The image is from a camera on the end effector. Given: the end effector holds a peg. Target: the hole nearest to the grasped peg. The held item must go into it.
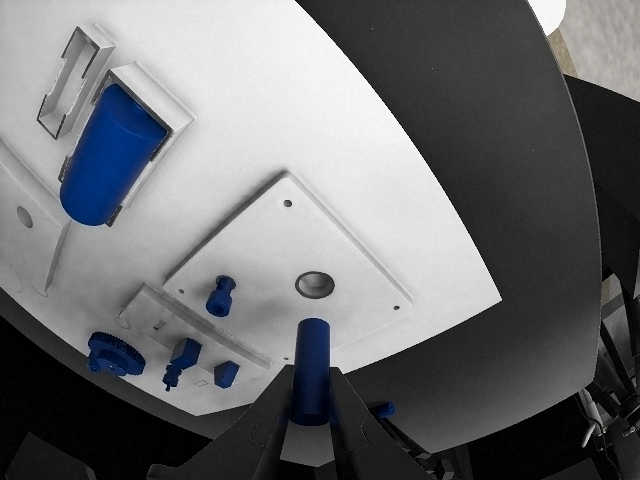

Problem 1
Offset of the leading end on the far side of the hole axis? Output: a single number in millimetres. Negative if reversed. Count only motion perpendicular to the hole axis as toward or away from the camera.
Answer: 7.4
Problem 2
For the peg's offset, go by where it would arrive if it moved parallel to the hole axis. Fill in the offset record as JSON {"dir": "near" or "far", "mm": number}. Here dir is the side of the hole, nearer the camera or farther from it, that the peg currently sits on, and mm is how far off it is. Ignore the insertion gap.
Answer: {"dir": "far", "mm": 7.4}
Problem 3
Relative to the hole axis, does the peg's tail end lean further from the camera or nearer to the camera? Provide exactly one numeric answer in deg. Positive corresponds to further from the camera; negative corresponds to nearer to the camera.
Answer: 0.5
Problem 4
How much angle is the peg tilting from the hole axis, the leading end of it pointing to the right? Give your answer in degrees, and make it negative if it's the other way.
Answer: 0.5
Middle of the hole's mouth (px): (314, 285)
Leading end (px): (313, 326)
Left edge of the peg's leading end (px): (297, 326)
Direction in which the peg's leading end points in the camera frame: [0.03, -0.61, 0.79]
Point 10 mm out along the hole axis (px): (314, 299)
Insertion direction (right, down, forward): [0.02, -0.60, 0.80]
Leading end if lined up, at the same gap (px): (313, 317)
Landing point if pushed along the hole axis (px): (315, 295)
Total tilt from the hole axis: 0.7 degrees
